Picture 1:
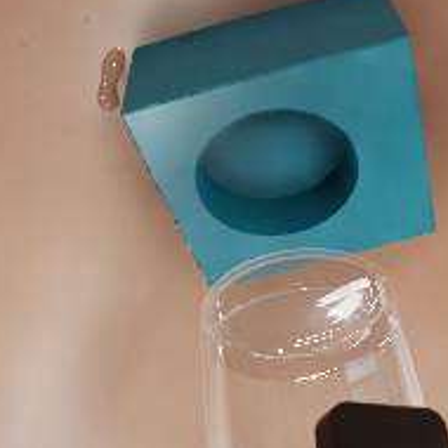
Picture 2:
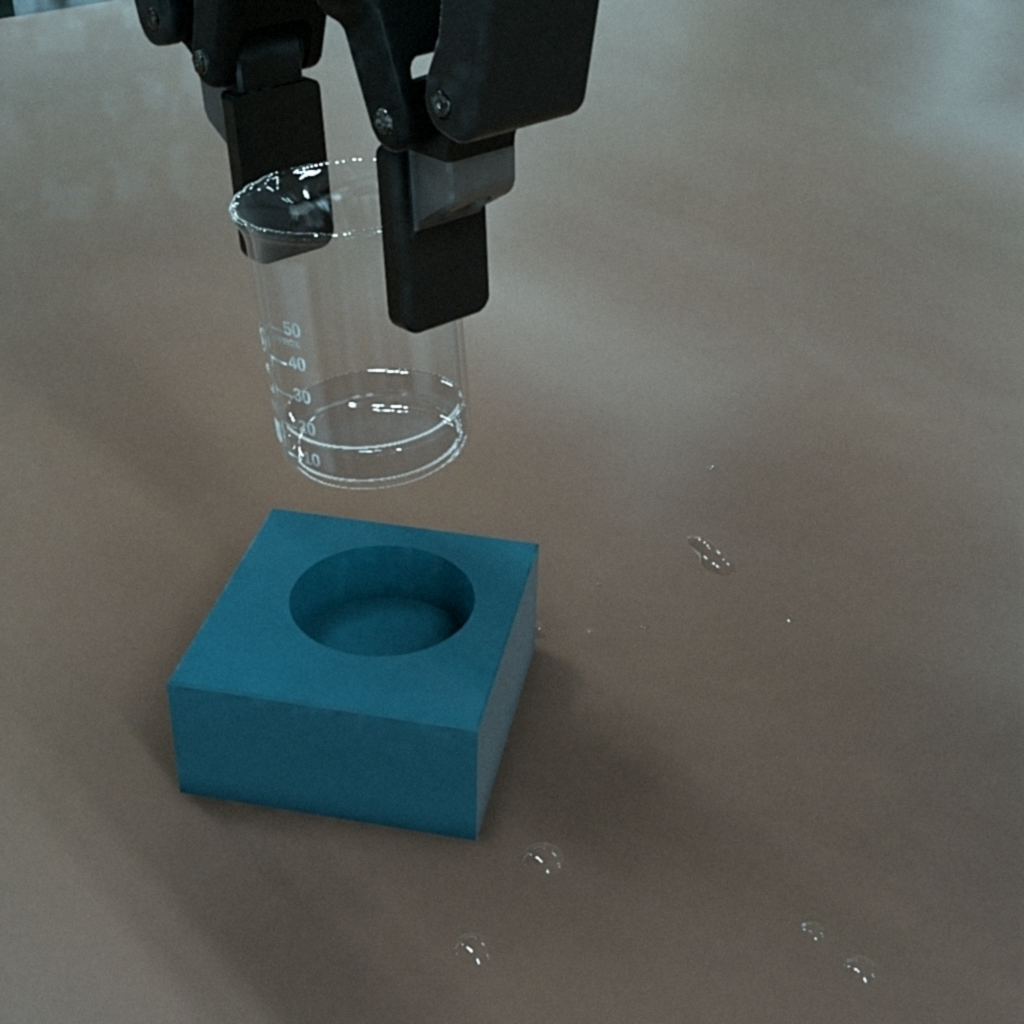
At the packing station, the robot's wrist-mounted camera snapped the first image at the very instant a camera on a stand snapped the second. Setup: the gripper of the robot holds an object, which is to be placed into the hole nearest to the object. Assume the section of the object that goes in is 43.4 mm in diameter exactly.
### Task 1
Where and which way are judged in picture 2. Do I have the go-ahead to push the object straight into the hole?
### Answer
No. Tilt the object's tail end 5 deg right and 3 deg closer to the camera, pivoting on its leading end. Then guide it straight in.
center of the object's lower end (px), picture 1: [296, 297]
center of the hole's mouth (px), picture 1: [277, 177]
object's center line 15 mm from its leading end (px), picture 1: [305, 356]
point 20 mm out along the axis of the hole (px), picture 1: [285, 230]
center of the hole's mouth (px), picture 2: [382, 598]
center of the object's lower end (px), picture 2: [378, 451]
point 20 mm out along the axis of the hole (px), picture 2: [380, 529]
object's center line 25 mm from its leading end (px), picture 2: [365, 350]
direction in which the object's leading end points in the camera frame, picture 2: [0.07, 0.86, 0.50]
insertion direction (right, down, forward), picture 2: [-0.02, 0.83, 0.55]
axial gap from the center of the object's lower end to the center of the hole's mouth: 41.3 mm
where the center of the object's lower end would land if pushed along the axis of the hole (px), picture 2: [382, 598]
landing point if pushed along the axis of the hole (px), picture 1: [277, 177]

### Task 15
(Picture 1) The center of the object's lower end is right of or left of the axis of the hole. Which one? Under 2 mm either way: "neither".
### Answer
neither

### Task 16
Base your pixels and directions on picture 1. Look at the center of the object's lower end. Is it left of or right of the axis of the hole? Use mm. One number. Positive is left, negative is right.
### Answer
0.0
